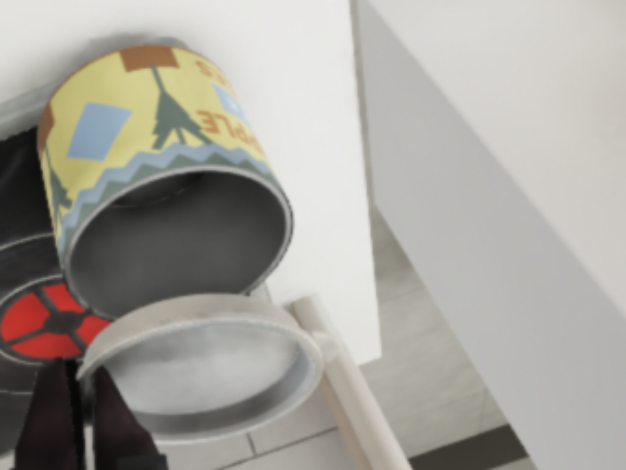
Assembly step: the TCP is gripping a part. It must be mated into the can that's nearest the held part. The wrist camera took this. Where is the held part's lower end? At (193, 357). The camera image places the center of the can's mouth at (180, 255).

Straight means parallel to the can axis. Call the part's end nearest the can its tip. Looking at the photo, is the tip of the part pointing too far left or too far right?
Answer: It's pointing too far right.
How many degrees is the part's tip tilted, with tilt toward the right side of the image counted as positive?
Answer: 7°
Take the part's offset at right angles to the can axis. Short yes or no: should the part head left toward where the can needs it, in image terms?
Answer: No
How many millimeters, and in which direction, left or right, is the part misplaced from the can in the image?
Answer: 5.2 mm, left
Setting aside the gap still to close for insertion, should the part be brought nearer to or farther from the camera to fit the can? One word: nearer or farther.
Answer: nearer
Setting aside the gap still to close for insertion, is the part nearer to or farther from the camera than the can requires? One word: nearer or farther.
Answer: farther
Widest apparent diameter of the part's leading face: 220 px
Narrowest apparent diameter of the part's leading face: 112 px
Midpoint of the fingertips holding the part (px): (82, 393)
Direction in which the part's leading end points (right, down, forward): [-0.11, -0.78, 0.62]
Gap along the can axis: 21.2 mm
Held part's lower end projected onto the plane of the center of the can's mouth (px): (173, 295)
